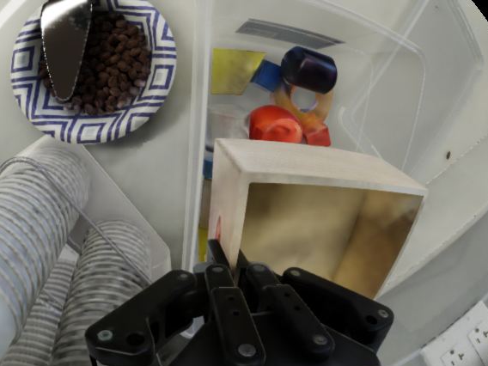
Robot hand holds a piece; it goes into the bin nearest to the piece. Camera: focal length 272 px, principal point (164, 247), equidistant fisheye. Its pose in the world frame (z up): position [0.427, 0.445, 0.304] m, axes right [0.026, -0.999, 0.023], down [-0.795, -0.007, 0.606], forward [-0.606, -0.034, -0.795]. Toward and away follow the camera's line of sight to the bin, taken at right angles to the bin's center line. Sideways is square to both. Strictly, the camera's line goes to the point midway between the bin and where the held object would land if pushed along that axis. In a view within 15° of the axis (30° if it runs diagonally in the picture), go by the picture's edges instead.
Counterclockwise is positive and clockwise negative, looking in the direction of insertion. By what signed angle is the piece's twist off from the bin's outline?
+2°

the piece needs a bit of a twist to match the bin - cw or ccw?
cw

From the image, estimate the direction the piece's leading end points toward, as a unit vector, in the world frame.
[-0.01, 0.00, -1.00]

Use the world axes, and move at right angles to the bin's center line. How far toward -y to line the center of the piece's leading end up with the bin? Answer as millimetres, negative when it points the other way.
19

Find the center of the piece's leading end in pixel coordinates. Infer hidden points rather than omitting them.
(290, 225)

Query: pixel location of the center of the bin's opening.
(308, 215)

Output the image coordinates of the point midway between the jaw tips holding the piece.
(219, 253)

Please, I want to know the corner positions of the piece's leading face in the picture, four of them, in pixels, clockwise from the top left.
(214, 138), (375, 154), (330, 281), (202, 290)

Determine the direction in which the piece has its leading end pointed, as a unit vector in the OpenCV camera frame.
[-0.02, -0.60, 0.80]

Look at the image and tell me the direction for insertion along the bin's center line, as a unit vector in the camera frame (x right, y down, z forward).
[-0.02, -0.61, 0.79]

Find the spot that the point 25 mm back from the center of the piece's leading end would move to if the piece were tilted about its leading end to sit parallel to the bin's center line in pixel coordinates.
(303, 245)

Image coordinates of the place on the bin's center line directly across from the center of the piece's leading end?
(312, 220)

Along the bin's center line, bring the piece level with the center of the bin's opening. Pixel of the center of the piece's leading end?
(286, 220)
